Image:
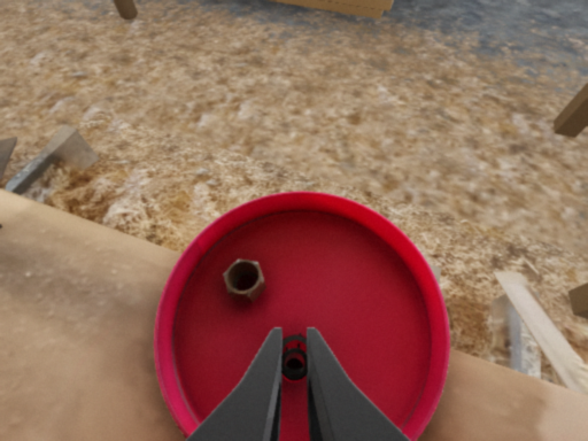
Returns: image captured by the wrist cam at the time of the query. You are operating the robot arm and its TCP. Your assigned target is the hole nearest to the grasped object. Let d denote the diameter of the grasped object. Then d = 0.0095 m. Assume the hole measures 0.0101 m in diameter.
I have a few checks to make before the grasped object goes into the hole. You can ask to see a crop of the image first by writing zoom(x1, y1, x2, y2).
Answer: zoom(200, 320, 320, 440)
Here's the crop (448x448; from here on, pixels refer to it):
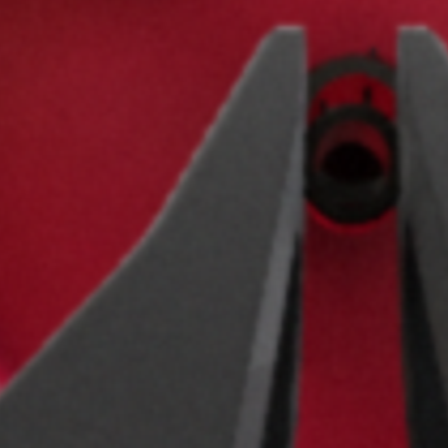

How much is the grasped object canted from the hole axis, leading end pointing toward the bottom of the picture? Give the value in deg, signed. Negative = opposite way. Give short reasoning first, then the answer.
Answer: Leading end at [351, 178]
10 mm back along its center line: [351, 168]
If it were straight, that would be at [349, 166]
The difference has a component of 1.8 px toward the bottom of the picture
At about 12.33 px/mm, that's 1.8 / 12.33 = 0.1 mm
Its top leans asin(0.1 / 10) = 1° that way, so its leading end points toward the top of the picture
So: -1

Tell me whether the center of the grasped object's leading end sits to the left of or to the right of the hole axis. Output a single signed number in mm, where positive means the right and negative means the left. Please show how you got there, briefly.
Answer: Leading end at [351, 178], hole at [355, 127]
Gap along the axis ≈ 2.9 mm
Pushed straight in, it lands at [351, 181]
Its miss has a component of 4.5 px to the left
Scale that way ≈ 10.01 px/mm
Offset = 4.5 / 10.01 = 0.4 mm
So: -0.4

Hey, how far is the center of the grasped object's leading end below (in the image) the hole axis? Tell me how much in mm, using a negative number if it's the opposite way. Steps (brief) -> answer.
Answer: Leading end at [351, 178], hole at [355, 127]
Gap along the axis ≈ 2.9 mm
Pushed straight in, it lands at [351, 181]
Its miss has a component of 53.7 px toward the bottom of the picture
Scale that way ≈ 10.98 px/mm
Offset = 53.7 / 10.98 = 4.9 mm
So: 4.9
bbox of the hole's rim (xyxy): [305, 74, 406, 183]
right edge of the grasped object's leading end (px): [400, 178]
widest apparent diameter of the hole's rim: 110 px
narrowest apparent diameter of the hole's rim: 101 px
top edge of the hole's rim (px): [355, 73]
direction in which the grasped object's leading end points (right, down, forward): [-0.01, 0.50, 0.87]
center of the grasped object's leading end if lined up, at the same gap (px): [355, 123]
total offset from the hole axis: 4.9 mm
